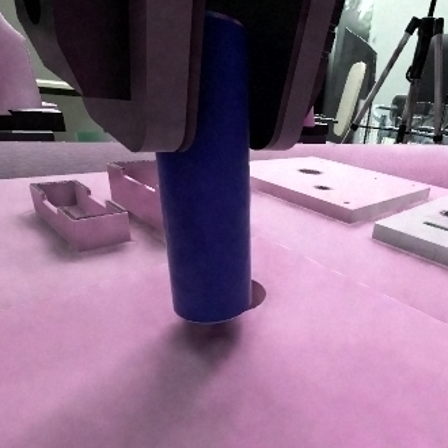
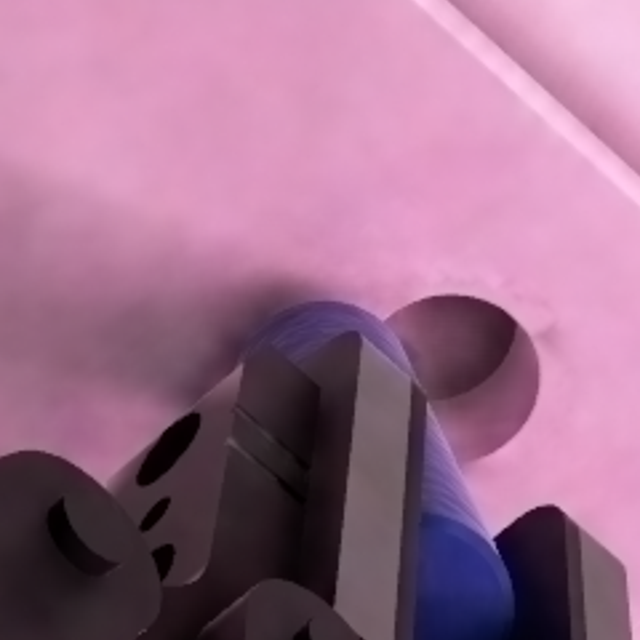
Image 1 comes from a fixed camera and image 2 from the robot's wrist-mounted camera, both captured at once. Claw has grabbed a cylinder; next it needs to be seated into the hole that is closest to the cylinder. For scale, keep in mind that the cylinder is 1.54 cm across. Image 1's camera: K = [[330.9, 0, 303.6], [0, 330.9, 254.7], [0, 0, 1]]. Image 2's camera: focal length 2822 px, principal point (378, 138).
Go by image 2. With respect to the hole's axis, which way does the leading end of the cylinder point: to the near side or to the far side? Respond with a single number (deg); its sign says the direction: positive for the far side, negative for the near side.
2
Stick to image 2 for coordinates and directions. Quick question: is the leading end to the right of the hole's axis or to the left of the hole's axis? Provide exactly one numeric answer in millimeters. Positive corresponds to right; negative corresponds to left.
-10.9
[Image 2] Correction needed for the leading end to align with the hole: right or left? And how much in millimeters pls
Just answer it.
10.9 mm right
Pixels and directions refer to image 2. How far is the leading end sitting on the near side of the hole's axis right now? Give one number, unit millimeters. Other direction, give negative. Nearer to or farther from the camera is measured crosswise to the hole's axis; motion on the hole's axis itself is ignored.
4.3
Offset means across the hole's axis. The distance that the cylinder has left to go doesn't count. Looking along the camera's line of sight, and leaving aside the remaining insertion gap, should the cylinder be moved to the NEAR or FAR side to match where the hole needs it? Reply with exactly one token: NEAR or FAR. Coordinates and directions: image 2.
FAR
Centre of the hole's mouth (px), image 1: (232, 292)
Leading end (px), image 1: (213, 304)
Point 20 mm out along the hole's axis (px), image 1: (233, 213)
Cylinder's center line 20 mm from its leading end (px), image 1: (207, 209)
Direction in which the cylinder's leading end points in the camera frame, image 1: [-0.05, 0.93, 0.37]
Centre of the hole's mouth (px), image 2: (447, 381)
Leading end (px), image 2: (320, 382)
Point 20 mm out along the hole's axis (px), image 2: (474, 477)
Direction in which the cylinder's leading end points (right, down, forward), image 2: [-0.14, -0.26, 0.96]
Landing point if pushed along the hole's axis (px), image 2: (317, 364)
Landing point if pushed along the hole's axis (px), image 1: (213, 321)
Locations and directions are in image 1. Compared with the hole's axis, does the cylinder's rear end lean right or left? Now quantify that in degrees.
3° left
